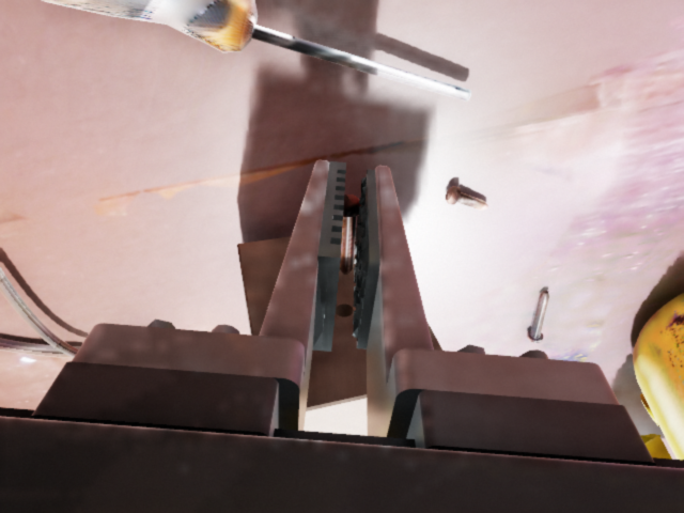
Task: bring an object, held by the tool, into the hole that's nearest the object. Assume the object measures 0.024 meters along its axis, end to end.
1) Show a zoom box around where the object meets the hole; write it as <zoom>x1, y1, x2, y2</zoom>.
<zoom>260, 200, 430, 370</zoom>
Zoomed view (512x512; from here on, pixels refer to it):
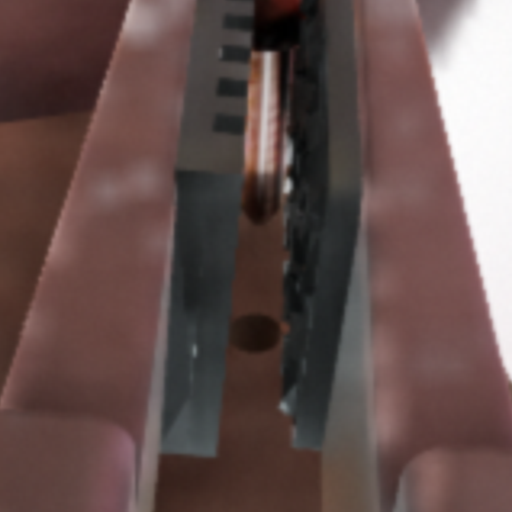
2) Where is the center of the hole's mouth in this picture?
(255, 332)
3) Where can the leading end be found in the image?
(259, 218)
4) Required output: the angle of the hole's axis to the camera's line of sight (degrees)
44
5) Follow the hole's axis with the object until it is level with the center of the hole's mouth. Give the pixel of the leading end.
(255, 319)
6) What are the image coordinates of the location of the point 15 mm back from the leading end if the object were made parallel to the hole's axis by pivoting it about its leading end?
(265, 86)
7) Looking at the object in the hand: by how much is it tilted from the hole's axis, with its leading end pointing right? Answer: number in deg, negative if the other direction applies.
0
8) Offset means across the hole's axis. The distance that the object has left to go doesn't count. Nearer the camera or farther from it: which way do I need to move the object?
Nearer the camera.
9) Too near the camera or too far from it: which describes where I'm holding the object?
Too far from it.
